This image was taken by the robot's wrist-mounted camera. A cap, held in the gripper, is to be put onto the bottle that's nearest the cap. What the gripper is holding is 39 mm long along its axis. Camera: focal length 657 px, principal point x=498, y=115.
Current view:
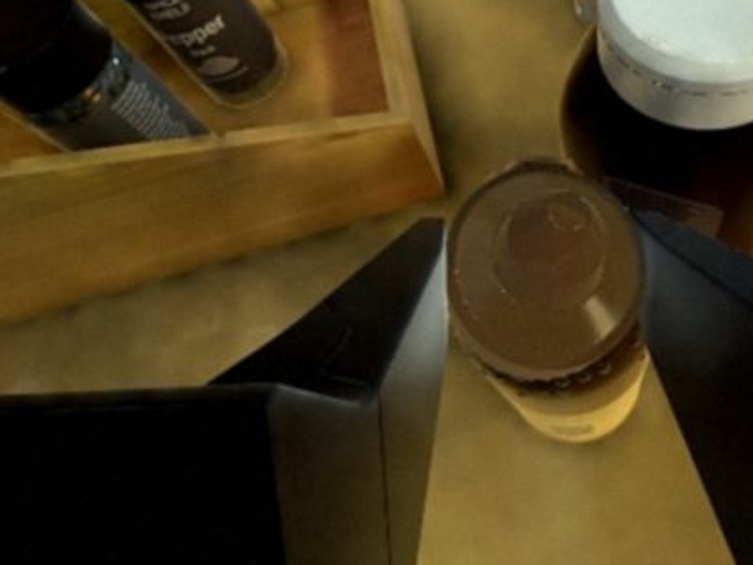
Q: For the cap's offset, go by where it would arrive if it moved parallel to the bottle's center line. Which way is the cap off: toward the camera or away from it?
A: Toward the camera, 16 mm.

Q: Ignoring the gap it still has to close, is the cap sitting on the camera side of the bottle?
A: Yes

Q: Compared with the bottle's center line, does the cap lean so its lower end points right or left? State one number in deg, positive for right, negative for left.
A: -9

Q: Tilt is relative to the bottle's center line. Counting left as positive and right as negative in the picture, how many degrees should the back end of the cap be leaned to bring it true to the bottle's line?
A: 9°

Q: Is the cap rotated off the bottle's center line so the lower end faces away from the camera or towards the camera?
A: away

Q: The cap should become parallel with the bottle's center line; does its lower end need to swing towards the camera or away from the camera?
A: towards

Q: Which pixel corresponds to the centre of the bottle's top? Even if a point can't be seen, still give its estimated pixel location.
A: x=536, y=210

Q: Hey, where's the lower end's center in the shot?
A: x=535, y=283

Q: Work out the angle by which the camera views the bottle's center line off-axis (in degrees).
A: 24

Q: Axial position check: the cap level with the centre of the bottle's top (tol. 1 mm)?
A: no

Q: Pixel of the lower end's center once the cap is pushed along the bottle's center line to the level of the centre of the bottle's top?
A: x=539, y=296

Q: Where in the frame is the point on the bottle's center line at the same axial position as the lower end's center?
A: x=532, y=193

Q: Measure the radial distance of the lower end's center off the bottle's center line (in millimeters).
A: 17
